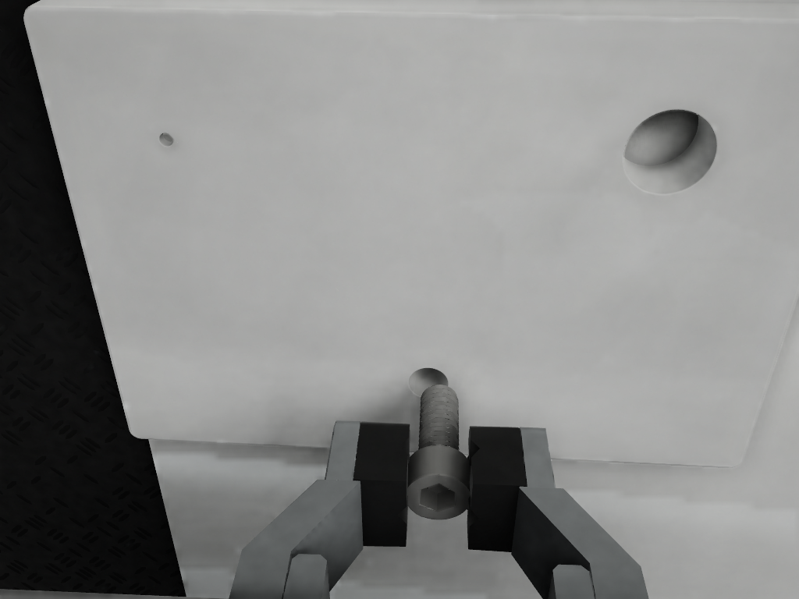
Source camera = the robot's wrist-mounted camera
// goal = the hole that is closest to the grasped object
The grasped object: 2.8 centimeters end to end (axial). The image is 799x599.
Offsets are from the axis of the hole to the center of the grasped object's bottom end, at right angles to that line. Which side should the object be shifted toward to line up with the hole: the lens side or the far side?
the far side
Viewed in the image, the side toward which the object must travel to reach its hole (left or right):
Left
